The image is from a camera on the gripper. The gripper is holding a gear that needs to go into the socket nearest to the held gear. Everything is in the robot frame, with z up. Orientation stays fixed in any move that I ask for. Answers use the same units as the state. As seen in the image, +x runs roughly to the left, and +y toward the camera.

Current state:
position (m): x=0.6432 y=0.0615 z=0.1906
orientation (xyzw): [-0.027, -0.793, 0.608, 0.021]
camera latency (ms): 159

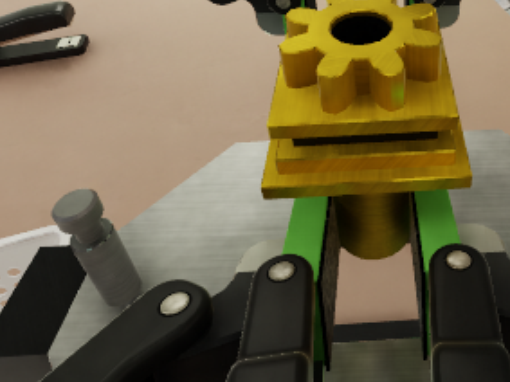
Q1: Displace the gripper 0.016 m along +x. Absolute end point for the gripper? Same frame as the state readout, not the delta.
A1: x=0.6592 y=0.0615 z=0.1906

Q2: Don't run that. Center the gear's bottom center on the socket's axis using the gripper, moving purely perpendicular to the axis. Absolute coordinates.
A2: x=0.6458 y=0.0679 z=0.1906
